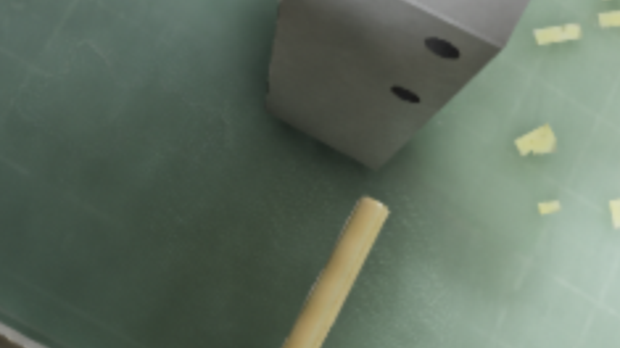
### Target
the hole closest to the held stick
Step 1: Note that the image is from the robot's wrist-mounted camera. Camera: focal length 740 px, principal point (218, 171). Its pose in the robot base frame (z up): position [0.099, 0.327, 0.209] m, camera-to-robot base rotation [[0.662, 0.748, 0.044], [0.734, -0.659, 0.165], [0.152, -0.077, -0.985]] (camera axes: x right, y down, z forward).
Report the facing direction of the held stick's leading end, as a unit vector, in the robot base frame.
[-0.32, 0.95, -0.02]
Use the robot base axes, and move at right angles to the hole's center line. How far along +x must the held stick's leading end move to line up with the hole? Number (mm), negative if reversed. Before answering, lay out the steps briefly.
Move right ≈ -2.3 mm, along [0.91, 0.30, 0.29]
Move to the far side ≈ -8.4 mm, along [0.27, 0.09, -0.96]
x: -2.3 × 0.91 + -8.4 × 0.27 = -4.4 mm
Final answer: -4.4
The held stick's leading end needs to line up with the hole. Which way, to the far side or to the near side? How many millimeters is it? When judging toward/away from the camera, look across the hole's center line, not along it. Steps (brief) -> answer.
Leading end at (375, 203), hole at (442, 48)
Gap along the axis ≈ 26.0 mm
Pushed straight in, it lands at (444, 72)
Its miss has a component of 20.7 px to the far side
Scale that way ≈ 2.47 px/mm
Offset = 20.7 / 2.47 = 8.4 mm
Final answer: 8.4 mm to the near side
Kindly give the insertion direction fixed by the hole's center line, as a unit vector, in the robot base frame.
[-0.31, 0.95, 0.00]
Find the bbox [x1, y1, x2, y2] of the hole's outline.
[424, 37, 460, 59]
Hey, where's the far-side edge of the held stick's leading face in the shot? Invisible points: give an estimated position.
(373, 206)
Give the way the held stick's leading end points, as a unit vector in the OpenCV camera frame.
[0.48, -0.86, 0.17]
